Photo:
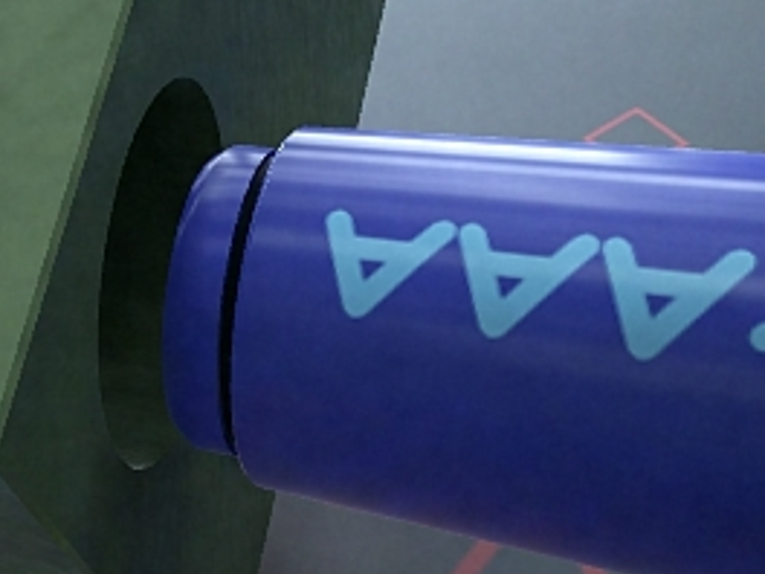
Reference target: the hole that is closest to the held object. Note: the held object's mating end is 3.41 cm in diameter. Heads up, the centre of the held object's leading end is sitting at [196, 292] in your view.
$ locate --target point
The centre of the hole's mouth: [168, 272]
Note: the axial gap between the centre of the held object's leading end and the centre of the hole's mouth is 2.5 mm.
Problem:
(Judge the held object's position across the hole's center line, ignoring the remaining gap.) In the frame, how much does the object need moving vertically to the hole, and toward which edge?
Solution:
1.5 mm, toward the top edge

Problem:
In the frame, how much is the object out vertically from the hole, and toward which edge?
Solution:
1.5 mm, toward the bottom edge

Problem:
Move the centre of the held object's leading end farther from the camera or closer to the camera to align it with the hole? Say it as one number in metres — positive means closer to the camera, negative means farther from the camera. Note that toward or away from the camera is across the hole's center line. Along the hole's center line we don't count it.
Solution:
+0.0013

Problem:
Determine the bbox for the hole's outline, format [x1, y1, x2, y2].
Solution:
[97, 77, 225, 468]

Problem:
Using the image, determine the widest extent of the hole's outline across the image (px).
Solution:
393 px

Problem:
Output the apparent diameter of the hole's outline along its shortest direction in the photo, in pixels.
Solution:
119 px

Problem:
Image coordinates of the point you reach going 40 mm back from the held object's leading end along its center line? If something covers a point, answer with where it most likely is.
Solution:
[689, 365]

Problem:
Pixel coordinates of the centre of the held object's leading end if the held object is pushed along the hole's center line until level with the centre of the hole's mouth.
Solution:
[170, 289]
